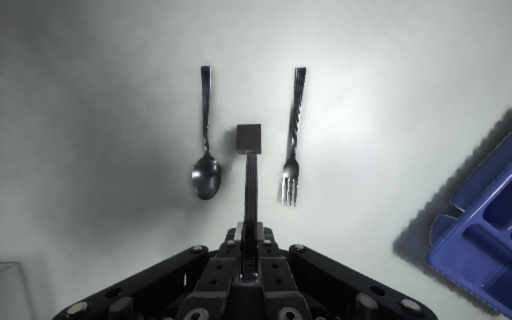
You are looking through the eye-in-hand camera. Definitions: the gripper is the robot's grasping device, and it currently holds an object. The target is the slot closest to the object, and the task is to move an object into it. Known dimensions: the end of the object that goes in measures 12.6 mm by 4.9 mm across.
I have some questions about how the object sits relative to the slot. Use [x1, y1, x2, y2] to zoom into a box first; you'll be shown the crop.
[190, 110, 290, 210]
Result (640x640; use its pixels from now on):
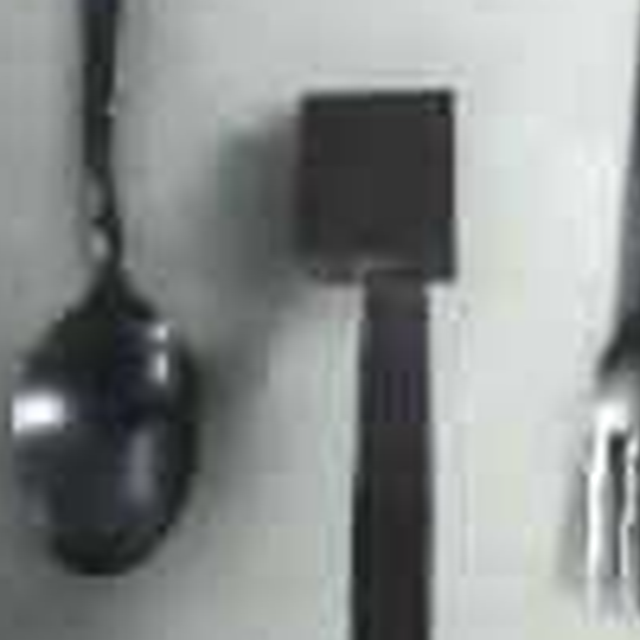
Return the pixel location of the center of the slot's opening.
(393, 266)
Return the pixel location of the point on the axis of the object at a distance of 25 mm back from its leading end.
(393, 383)
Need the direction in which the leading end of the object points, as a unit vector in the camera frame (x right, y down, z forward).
[0.00, -0.76, 0.64]
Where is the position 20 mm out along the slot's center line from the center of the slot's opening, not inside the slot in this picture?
(393, 368)
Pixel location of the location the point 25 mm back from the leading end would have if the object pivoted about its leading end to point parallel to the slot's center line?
(394, 405)
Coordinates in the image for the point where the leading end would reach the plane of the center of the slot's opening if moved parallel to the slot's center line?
(395, 266)
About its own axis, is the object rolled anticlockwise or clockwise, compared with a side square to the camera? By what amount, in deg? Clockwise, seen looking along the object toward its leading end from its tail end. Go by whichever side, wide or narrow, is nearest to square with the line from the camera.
Hard to tell from this view: somewhere between 38° clockwise and 7° anticlockwise. A closer look or another angle would help.
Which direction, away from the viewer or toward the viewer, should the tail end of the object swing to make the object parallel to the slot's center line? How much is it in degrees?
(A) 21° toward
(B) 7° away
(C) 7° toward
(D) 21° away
D
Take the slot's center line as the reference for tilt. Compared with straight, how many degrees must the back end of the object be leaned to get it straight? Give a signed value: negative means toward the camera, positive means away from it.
+21°
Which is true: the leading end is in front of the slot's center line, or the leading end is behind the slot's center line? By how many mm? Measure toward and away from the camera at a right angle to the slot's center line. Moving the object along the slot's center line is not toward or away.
Unclear from this view: probably between 2.0 mm in front and 12.0 mm behind. A closer look or another angle would help.
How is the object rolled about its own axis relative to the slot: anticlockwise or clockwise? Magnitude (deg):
Can't tell exactly from this view: probably between 44° clockwise and 0°. I'd look again from closer, or from another side.
